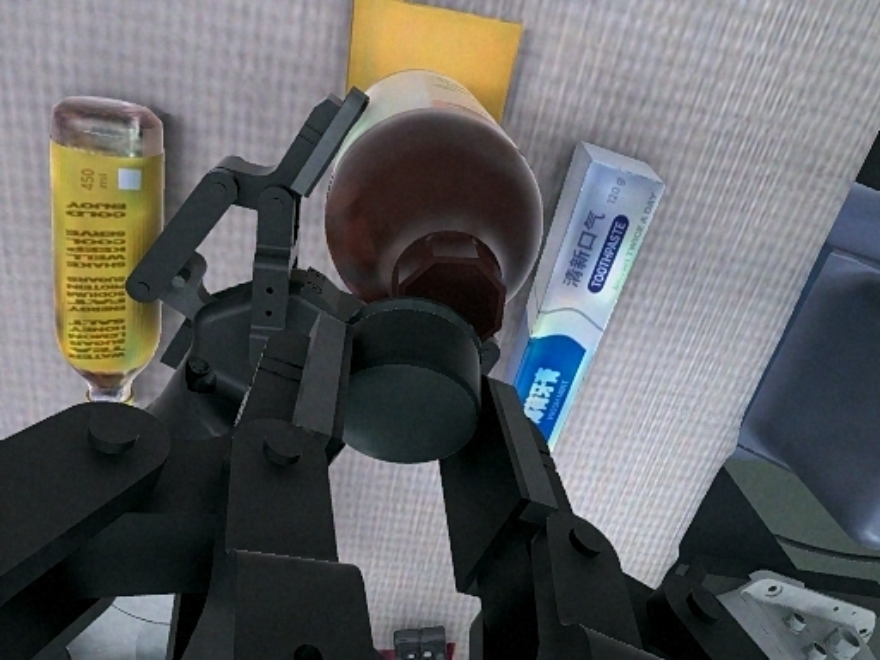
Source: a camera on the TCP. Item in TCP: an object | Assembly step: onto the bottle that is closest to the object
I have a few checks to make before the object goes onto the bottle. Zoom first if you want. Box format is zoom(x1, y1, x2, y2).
zoom(260, 130, 560, 430)
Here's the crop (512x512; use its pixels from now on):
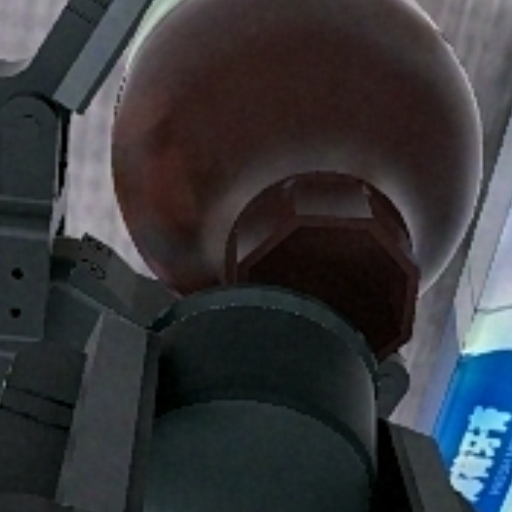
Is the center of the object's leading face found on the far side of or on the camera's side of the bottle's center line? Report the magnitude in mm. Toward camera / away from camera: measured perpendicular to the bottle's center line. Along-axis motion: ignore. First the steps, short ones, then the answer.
Leading end at [255, 381], bottle at [327, 301]
Gap along the axis ≈ 5.1 mm
Pushed straight on, it lands at [254, 360]
Its miss has a component of 48.6 px away from the camera
Scale that way ≈ 7.21 px/mm
Offset = 48.6 / 7.21 = 6.7 mm
=> 6.7 mm to the far side
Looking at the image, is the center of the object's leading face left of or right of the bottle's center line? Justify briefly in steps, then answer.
Leading end at [255, 381], bottle at [327, 301]
Gap along the axis ≈ 5.1 mm
Pushed straight on, it lands at [254, 360]
Its miss has a component of 80.4 px left
Scale that way ≈ 8.11 px/mm
Offset = 80.4 / 8.11 = 9.9 mm
=> Left
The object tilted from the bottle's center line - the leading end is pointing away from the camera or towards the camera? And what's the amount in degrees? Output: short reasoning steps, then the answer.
Leading end at [255, 381]
10 mm back along its center line: [248, 442]
If it were straight, that would be at [258, 426]
The difference has a component of 15.5 px away from the camera
At about 7.49 px/mm, that's 15.5 / 7.49 = 2.1 mm
Its back end leans asin(2.1 / 10) = 12° that way, so its leading end points towards the camera
=> 12° towards
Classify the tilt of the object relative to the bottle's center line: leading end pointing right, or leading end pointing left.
Right
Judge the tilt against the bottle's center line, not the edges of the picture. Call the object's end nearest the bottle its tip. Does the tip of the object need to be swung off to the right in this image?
No.
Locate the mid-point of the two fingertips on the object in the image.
[237, 471]
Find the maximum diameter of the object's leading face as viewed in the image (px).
246
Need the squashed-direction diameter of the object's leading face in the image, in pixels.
181
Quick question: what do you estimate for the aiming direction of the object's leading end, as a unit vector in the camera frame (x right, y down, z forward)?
[0.04, -0.65, 0.75]
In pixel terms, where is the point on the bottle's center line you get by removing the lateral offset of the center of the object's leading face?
[331, 320]
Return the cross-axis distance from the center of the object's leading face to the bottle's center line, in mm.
12.0
